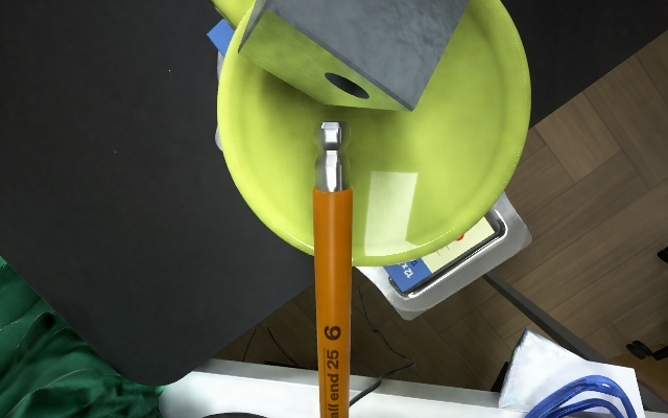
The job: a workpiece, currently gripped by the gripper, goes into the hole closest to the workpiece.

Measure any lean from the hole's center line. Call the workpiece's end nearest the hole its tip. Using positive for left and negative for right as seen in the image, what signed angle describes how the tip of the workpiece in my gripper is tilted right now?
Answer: 25.9°

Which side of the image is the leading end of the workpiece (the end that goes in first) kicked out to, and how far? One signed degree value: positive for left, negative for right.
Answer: 25.9°

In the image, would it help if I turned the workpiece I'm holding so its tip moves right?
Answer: Yes

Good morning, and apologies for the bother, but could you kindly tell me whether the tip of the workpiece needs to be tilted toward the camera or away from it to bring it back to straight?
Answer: Away
